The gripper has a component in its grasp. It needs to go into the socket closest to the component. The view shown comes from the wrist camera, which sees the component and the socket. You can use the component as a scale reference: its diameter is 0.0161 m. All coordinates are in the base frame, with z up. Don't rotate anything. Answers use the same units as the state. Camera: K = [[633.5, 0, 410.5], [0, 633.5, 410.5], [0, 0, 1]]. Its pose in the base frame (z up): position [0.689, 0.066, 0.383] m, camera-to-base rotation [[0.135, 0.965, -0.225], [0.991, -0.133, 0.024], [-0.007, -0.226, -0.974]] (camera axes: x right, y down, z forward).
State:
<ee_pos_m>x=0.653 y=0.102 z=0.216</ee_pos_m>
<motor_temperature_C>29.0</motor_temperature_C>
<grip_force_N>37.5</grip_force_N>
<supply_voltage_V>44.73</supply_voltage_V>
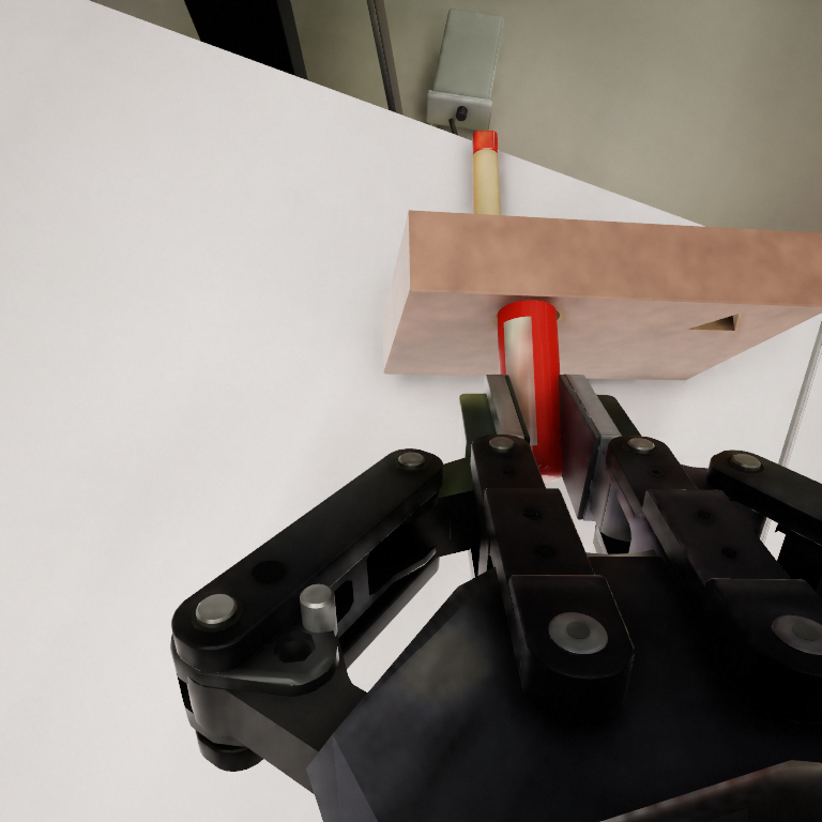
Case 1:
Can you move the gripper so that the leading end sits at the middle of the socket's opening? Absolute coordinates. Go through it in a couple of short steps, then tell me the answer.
Now at x=0.653 y=0.102 z=0.216
Move by x=-0.001 y=0.002 z=-0.008
x: 0.653 - 0.001 = 0.652
y: 0.102 + 0.002 = 0.104
z: 0.216 - 0.008 = 0.208
Answer: x=0.652 y=0.104 z=0.208
